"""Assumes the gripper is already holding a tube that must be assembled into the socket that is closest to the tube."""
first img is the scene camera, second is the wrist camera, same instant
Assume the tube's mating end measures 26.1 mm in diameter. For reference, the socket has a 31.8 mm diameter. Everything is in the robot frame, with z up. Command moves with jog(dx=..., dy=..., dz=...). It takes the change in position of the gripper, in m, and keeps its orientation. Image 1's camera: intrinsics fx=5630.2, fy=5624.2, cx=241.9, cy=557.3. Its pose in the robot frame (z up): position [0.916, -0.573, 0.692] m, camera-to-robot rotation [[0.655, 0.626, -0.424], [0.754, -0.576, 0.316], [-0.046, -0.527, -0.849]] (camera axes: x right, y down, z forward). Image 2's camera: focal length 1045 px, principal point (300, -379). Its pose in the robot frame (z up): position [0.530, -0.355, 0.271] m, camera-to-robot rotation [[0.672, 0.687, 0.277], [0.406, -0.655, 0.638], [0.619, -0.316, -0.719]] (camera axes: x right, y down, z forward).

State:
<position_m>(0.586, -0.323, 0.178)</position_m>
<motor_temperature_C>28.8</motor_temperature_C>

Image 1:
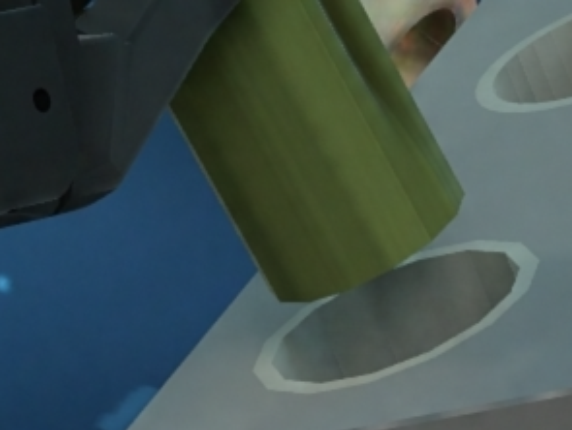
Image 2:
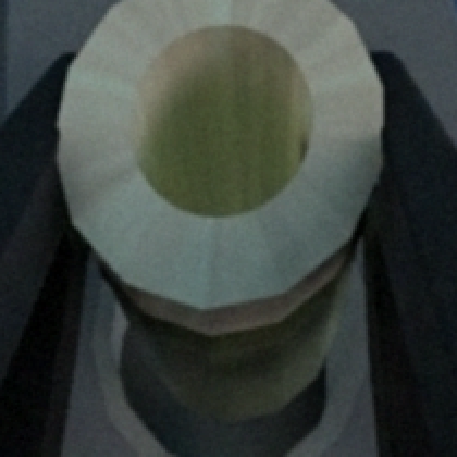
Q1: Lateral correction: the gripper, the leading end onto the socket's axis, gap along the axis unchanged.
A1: jog(dx=0.000, dy=0.000, dz=0.000)
